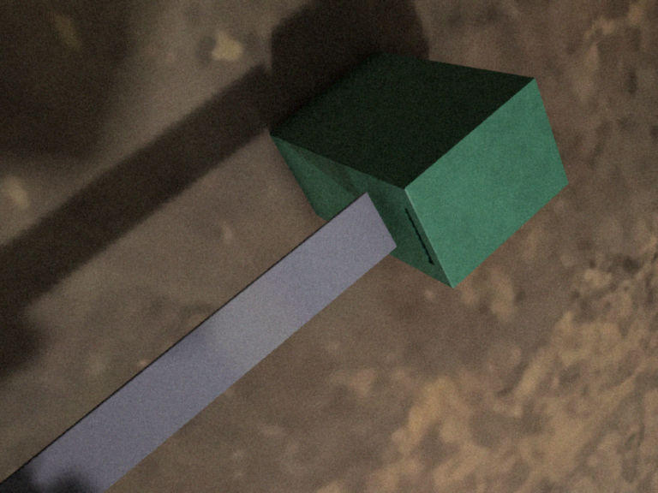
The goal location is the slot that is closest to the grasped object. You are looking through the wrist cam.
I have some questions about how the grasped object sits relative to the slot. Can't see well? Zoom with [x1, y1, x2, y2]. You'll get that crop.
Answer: [170, 90, 530, 450]
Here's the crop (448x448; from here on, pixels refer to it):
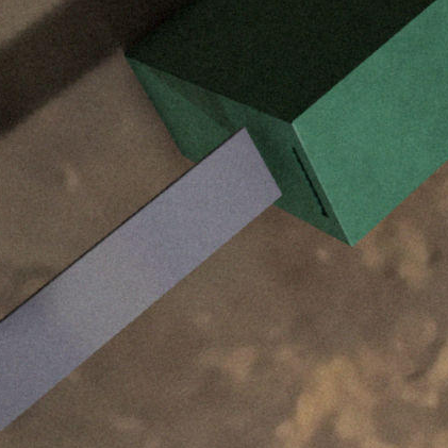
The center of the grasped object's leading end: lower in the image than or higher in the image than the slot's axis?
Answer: higher
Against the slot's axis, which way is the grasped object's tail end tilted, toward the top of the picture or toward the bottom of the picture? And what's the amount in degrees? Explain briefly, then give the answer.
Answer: Leading end at [262, 161]
50 mm back along its center line: [87, 305]
If it were straight, that would be at [90, 308]
The difference has a component of 4.5 px toward the top of the picture
At about 4.78 px/mm, that's 4.5 / 4.78 = 0.9 mm
Its tail end leans asin(0.9 / 50) = 1° that way, so its leading end points toward the bottom of the picture
Answer: up, 1°
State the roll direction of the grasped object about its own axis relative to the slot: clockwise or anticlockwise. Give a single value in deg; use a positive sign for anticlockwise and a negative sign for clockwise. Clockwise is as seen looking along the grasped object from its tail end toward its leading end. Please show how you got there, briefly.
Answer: Across its leading end, its midline runs from [244, 126] to [281, 194]
Matched to the slot, that would run from [246, 127] to [278, 193]
So it's rolled about 5° anticlockwise
Answer: 5
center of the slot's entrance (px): [308, 182]
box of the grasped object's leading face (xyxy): [242, 126, 282, 194]
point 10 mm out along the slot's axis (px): [276, 210]
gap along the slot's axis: 4.4 mm
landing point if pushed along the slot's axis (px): [277, 148]
